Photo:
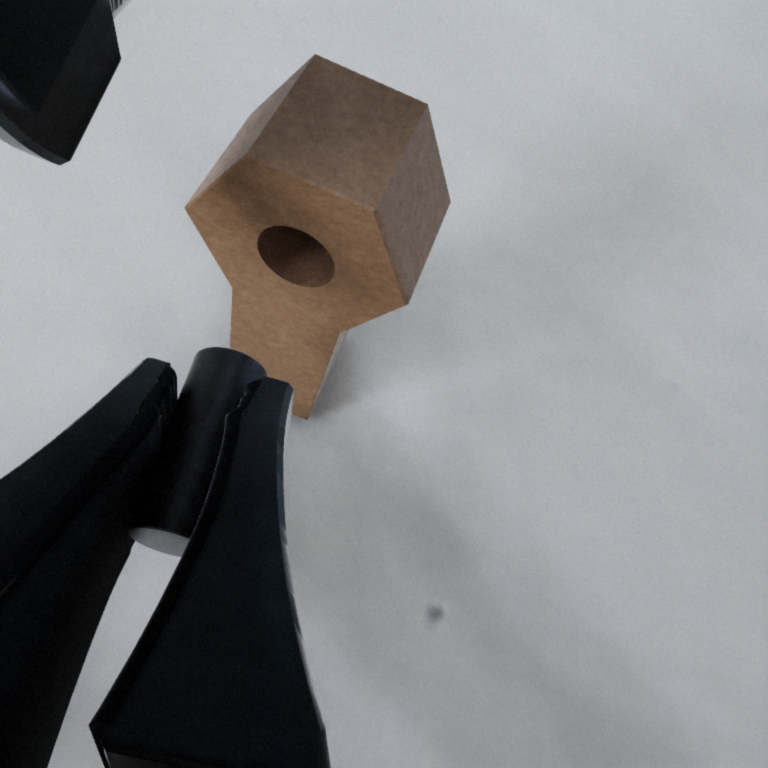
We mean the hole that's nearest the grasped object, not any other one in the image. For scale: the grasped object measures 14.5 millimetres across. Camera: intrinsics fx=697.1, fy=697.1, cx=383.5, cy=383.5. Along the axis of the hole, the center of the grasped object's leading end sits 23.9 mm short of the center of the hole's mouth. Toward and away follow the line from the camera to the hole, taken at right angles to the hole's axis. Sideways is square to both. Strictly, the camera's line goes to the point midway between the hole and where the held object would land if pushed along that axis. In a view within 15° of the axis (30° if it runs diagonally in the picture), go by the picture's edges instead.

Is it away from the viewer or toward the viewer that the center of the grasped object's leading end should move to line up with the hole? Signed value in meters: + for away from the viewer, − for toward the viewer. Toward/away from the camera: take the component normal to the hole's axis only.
-0.0091

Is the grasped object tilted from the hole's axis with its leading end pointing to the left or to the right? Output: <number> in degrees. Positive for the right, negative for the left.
-8

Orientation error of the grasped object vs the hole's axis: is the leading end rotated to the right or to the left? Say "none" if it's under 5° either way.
left

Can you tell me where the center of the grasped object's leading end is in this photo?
(231, 368)

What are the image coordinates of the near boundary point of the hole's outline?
(308, 234)

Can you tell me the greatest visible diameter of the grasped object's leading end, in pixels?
77

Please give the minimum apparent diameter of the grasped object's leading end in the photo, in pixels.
37

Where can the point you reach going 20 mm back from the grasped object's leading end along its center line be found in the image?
(198, 460)

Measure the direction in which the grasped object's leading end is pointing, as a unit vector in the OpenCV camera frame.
[0.18, -0.83, 0.52]

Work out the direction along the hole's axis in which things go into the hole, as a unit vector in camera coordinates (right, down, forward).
[0.32, -0.79, 0.52]
